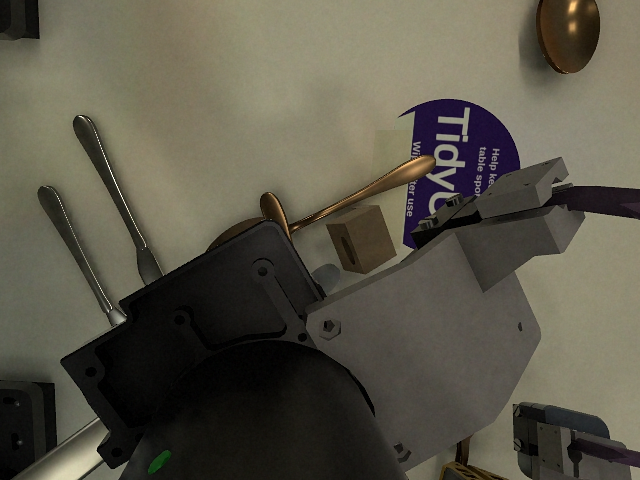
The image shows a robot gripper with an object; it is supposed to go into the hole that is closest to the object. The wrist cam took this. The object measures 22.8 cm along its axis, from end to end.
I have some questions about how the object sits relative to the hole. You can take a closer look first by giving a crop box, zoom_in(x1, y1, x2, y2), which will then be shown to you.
zoom_in(300, 210, 400, 310)
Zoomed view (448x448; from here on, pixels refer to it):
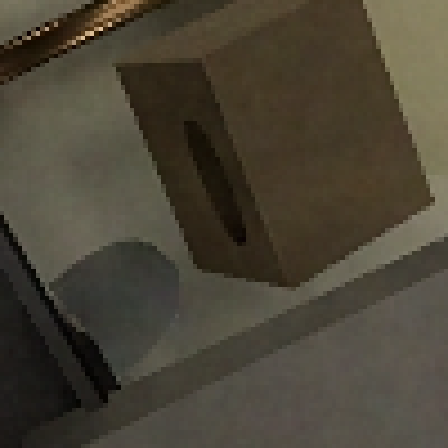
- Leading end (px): [169, 266]
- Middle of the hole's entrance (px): [215, 182]
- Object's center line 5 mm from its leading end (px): [144, 285]
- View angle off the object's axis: 64°
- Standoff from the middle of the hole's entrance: 9.5 mm
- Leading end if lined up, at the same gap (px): [161, 213]
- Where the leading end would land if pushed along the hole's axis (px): [222, 236]
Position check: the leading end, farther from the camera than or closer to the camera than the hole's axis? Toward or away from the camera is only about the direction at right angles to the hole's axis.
Farther
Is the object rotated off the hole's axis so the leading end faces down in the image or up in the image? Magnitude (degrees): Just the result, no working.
Up, 6°
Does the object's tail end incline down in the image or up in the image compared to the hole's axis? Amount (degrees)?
Down, 6°
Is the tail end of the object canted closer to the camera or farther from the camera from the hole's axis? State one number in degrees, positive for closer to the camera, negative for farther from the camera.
3
